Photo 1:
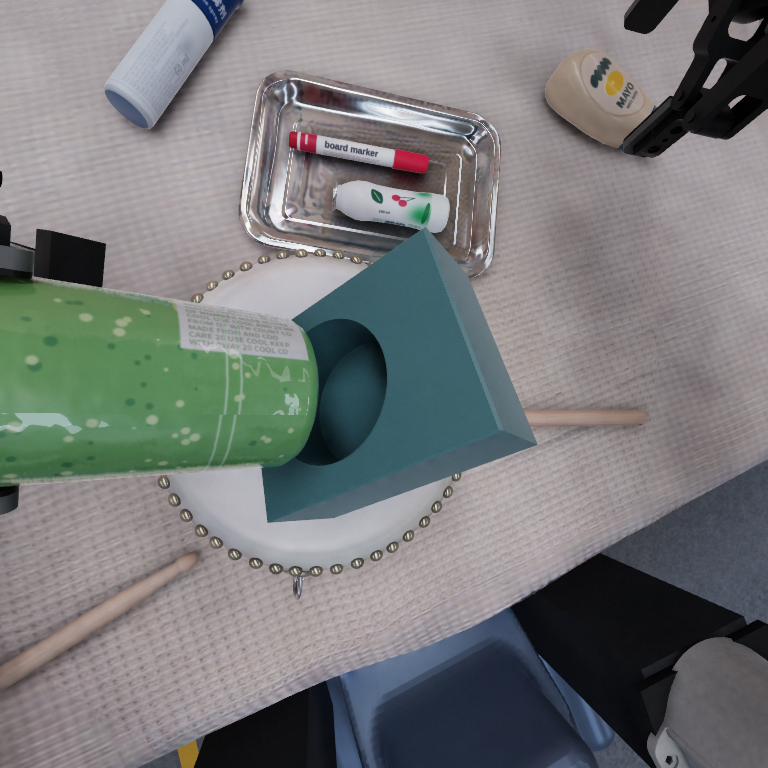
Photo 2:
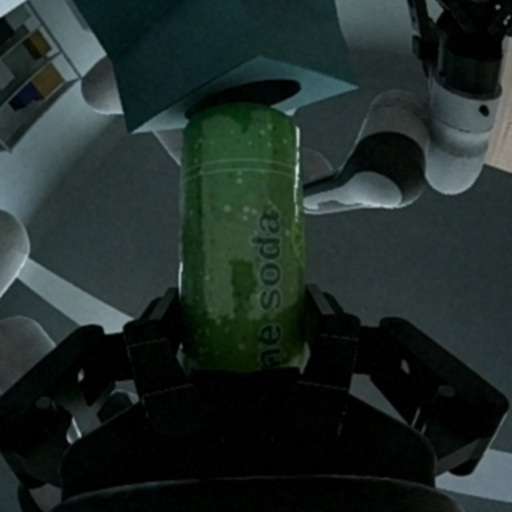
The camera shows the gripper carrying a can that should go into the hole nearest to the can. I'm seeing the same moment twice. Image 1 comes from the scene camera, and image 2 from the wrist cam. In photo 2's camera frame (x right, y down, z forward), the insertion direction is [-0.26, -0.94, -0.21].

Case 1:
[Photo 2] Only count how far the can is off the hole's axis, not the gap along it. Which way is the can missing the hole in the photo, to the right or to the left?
It's missing it to the left.

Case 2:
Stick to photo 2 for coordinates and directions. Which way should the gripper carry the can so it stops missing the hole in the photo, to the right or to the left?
It should carry it to the right.

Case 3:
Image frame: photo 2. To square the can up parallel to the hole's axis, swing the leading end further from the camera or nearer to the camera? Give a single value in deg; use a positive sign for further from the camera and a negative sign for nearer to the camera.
-17.0

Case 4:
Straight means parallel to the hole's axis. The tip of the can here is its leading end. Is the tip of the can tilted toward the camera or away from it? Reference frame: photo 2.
away

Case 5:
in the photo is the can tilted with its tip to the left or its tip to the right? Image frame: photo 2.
right

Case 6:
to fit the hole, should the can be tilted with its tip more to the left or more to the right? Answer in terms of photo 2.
left

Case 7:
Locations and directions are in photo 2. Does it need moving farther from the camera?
Yes.

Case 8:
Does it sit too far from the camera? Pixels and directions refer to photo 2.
No.
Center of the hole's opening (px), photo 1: [324, 389]
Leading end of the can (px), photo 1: [291, 391]
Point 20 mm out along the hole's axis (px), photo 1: [287, 378]
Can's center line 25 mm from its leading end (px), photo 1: [225, 388]
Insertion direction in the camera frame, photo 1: [0.55, 0.22, 0.80]
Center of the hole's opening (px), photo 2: [243, 101]
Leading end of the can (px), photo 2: [240, 125]
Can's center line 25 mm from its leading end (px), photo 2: [241, 173]
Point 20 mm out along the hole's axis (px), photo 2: [253, 138]
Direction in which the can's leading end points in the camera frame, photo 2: [-0.01, -1.00, 0.05]
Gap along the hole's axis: 12.4 mm
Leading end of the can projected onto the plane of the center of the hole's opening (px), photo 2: [234, 102]
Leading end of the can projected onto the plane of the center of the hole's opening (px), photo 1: [313, 398]
